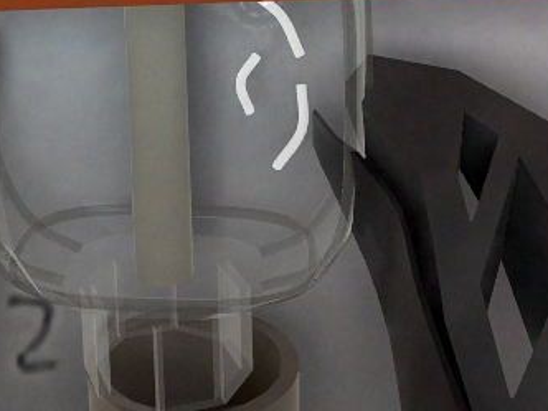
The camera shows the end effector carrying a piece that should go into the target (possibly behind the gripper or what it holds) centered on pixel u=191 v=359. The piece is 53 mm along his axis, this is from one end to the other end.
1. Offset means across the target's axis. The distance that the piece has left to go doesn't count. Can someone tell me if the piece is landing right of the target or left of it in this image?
It's landing left of it.
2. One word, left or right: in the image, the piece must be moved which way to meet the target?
right
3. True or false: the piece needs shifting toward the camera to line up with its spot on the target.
False
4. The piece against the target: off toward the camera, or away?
toward the camera
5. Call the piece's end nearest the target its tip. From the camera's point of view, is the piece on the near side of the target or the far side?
The near side.
